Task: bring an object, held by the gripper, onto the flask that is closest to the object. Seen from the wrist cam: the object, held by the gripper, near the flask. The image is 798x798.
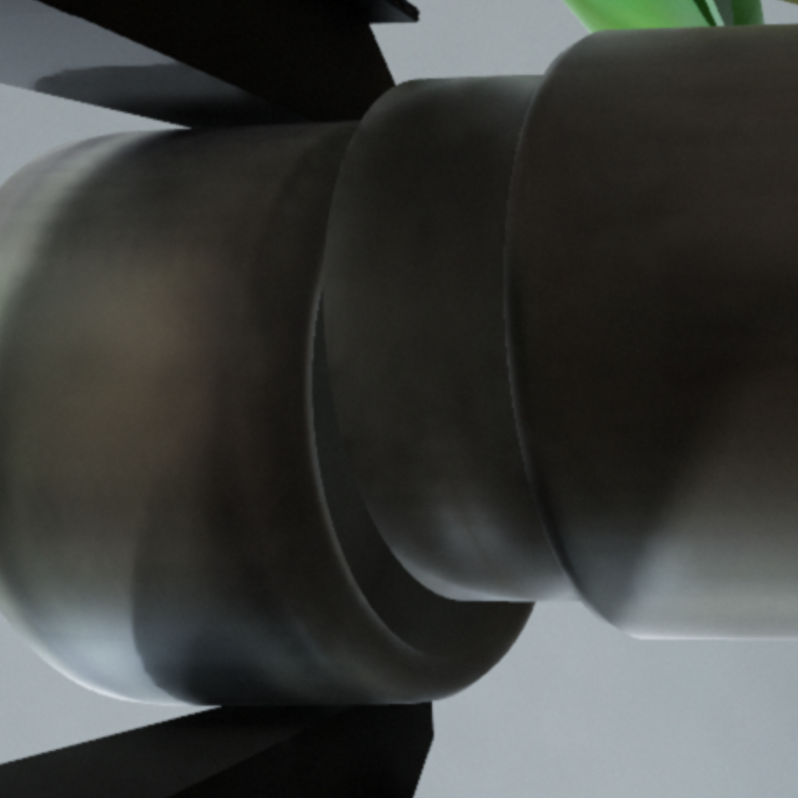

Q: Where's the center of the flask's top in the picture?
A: (460, 346)
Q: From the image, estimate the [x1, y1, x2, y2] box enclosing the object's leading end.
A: [283, 123, 566, 697]
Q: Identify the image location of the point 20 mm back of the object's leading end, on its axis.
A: (277, 420)
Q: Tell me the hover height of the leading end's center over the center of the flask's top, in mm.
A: 3
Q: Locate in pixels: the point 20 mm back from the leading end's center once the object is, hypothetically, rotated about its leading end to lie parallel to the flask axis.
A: (277, 419)
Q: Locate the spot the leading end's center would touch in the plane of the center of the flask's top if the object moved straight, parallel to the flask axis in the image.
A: (476, 416)
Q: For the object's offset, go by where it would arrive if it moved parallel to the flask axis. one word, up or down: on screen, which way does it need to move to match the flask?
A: up
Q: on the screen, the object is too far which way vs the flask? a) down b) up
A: a
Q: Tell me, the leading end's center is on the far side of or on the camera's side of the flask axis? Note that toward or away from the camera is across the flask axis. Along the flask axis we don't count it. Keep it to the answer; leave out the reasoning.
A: far side
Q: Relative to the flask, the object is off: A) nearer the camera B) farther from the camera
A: B
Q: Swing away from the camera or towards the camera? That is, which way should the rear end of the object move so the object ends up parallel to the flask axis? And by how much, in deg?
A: 0.3 deg towards
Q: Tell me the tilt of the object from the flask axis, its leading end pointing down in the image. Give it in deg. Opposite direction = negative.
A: -0.2
